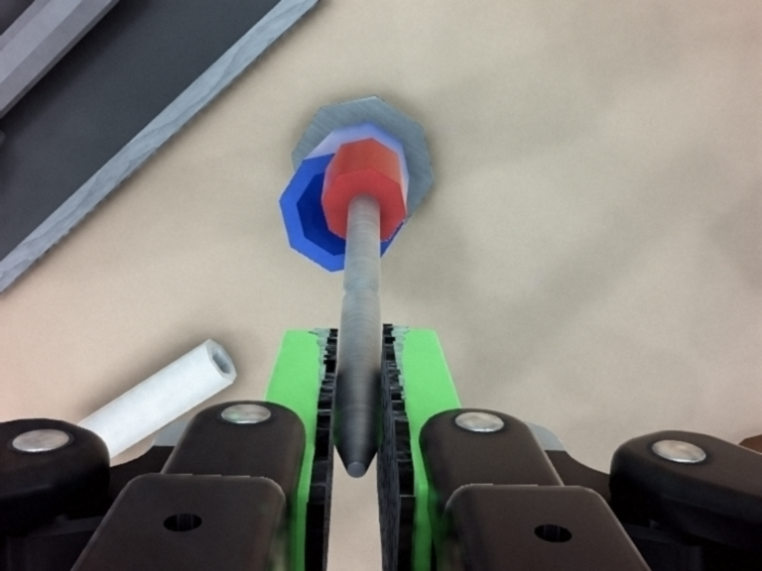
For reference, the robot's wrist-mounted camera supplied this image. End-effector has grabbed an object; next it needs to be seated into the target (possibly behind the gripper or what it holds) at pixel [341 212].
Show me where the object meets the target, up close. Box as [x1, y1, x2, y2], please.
[240, 20, 550, 330]
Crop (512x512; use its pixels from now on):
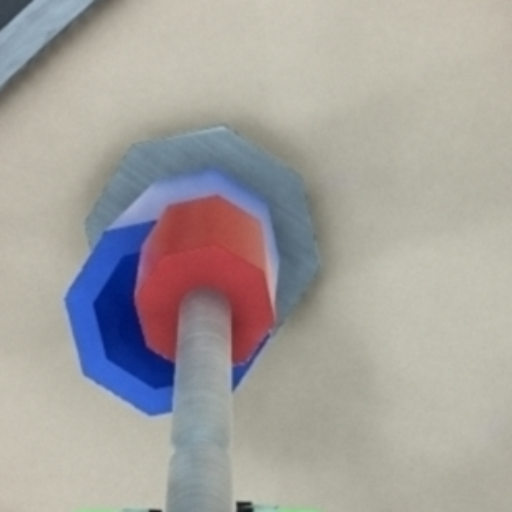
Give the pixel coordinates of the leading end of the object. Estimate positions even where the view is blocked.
(206, 255)
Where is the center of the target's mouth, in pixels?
(167, 317)
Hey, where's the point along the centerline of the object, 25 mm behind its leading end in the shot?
(204, 322)
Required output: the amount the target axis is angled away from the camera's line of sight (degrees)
12
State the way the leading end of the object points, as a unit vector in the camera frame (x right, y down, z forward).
[-0.01, -0.47, 0.88]
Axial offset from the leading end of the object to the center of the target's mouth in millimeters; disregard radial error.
Hard to tell when looking along the axis: about 0 to 16 mm. A side view would help.
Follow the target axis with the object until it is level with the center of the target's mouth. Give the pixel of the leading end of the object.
(208, 250)
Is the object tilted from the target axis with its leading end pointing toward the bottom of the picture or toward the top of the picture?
up
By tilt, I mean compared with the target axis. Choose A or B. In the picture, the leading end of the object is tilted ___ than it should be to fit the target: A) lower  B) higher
B
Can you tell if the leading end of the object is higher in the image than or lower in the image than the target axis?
higher
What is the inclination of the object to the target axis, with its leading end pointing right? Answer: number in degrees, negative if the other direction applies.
-3
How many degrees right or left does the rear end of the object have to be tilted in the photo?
3° left.
